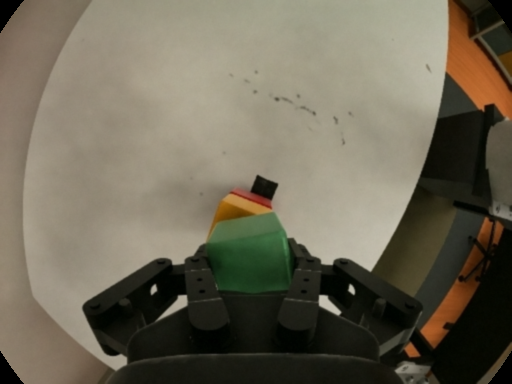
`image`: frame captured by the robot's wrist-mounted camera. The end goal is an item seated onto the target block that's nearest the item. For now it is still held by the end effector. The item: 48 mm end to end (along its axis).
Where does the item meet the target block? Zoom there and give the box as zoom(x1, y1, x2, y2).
zoom(160, 120, 330, 290)
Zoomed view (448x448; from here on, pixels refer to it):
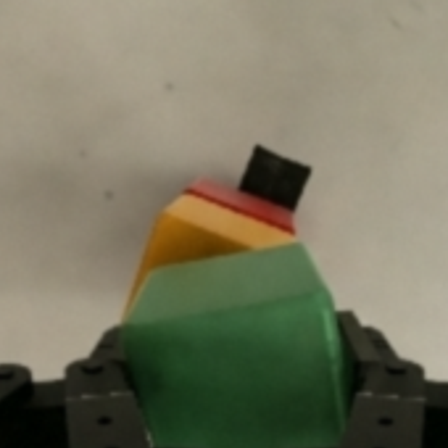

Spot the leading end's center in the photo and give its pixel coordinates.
(241,327)

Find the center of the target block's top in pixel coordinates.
(203,306)

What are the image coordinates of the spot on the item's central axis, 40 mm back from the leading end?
(243,391)

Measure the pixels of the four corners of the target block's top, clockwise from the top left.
(158,212), (299,268), (245,391), (114,340)

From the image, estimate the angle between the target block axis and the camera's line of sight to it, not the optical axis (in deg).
21°

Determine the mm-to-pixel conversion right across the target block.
3.1

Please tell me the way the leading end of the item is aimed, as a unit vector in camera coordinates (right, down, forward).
[-0.03, -0.15, 0.99]

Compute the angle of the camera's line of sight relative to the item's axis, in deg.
23°

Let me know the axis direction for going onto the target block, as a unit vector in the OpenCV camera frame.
[0.05, -0.13, 0.99]

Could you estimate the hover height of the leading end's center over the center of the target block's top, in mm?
7 mm

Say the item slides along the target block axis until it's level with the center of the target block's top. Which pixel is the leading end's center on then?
(243,318)

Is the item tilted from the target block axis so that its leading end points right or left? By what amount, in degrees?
Left, 5°

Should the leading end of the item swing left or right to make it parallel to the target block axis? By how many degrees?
Right, 5°

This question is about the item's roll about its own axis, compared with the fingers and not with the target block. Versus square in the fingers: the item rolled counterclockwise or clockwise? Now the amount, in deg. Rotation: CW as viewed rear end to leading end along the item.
Counterclockwise, 11°

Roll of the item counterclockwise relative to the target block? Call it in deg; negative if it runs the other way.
32

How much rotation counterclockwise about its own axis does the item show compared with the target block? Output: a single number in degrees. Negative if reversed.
32

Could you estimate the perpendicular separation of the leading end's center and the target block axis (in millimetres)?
13 mm
